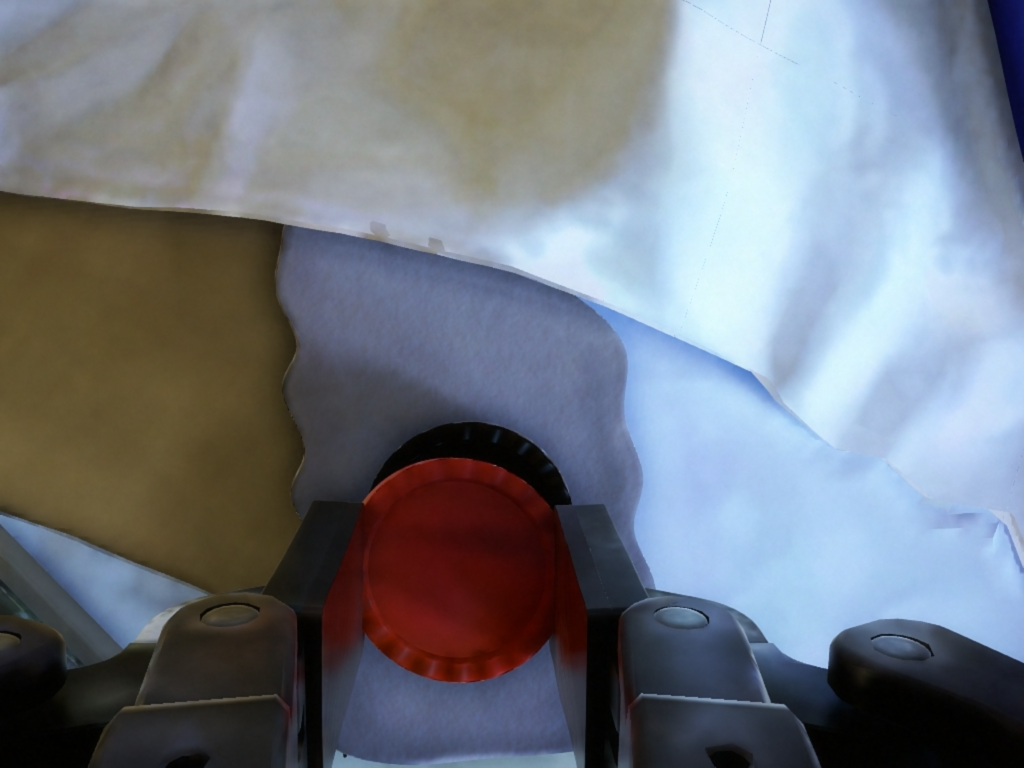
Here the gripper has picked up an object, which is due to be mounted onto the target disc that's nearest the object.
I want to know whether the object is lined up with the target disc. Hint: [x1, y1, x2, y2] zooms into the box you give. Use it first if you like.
[200, 298, 670, 768]
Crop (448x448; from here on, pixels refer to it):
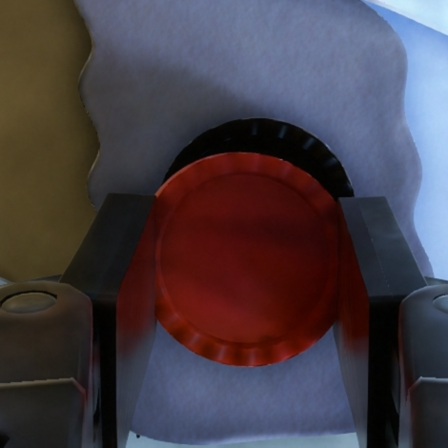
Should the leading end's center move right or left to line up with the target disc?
right
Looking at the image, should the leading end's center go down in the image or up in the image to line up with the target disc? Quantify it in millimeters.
up, 4.8 mm
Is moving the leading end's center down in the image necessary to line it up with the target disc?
no
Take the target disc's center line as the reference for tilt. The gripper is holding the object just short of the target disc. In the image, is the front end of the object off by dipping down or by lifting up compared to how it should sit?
down
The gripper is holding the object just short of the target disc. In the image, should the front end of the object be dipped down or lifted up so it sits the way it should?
up
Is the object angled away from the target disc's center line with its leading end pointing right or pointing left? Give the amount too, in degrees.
0°
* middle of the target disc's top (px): x=257, y=217
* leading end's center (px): x=241, y=254
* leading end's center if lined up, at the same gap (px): x=257, y=223
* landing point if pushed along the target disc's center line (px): x=241, y=248
